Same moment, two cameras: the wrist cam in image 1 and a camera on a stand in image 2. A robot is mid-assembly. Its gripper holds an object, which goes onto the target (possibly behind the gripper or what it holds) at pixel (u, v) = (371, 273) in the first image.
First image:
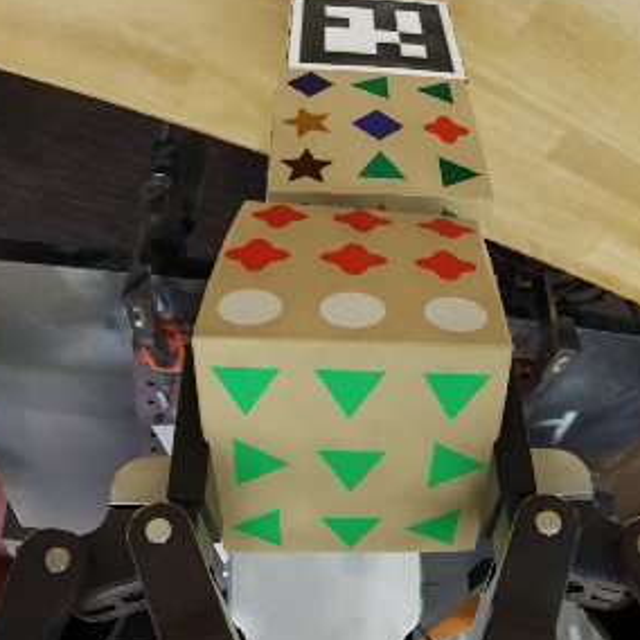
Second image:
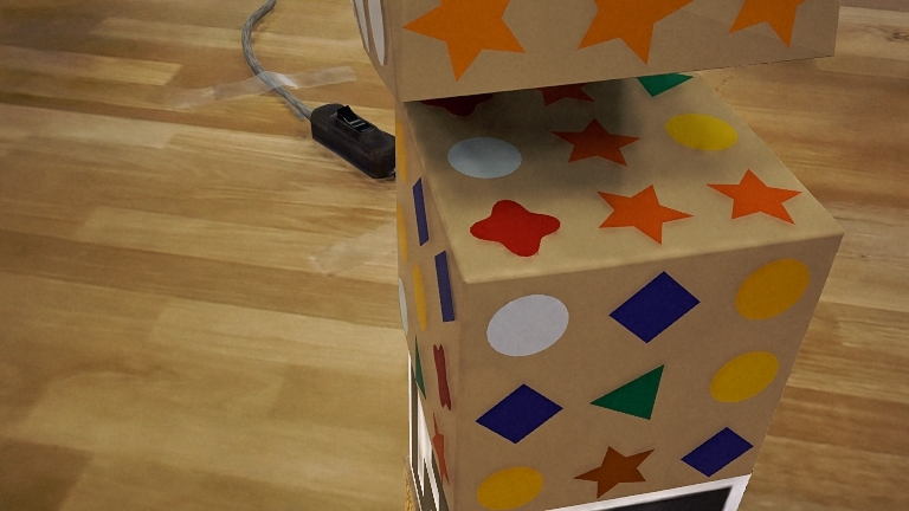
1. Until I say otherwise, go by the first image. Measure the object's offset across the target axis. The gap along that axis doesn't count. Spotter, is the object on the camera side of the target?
Yes

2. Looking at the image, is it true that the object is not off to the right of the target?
Yes

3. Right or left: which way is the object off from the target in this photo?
It's off to the left.

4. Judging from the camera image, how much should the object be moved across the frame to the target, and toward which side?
6 mm toward the right

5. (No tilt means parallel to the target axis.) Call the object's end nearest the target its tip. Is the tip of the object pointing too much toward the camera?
No

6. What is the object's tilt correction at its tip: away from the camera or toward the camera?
The tip needs 19° toward the camera.
